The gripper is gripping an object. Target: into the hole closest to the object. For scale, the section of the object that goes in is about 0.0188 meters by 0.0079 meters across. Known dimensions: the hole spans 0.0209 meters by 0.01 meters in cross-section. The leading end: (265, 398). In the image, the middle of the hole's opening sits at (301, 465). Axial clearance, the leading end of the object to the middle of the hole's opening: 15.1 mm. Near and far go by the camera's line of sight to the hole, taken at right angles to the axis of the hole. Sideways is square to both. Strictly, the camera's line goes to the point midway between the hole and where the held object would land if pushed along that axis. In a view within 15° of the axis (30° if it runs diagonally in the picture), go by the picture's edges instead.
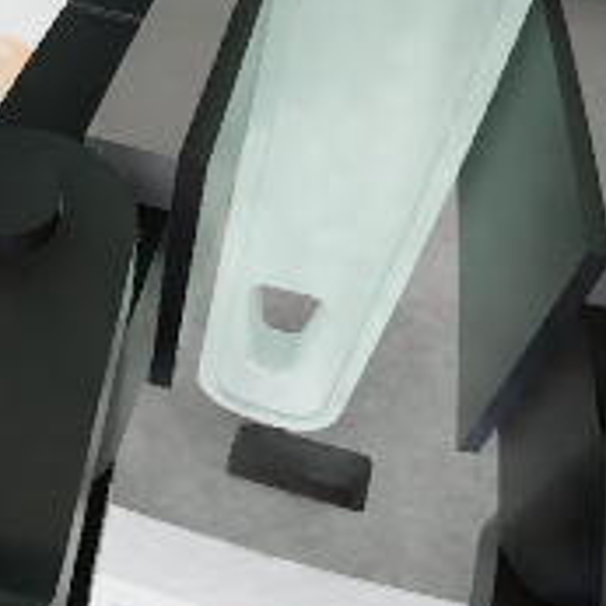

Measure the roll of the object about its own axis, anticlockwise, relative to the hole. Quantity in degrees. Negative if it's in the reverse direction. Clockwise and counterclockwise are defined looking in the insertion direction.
0
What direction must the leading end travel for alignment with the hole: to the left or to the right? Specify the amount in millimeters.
Right, 8.3 mm
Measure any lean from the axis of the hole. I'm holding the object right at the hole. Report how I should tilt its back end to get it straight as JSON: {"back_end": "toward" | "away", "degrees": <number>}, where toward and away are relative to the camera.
{"back_end": "away", "degrees": 3}
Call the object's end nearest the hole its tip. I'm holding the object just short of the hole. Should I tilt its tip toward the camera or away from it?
Toward the camera.
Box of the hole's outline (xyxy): [223, 418, 375, 513]
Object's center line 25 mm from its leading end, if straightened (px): (306, 280)
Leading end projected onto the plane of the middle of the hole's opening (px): (246, 451)
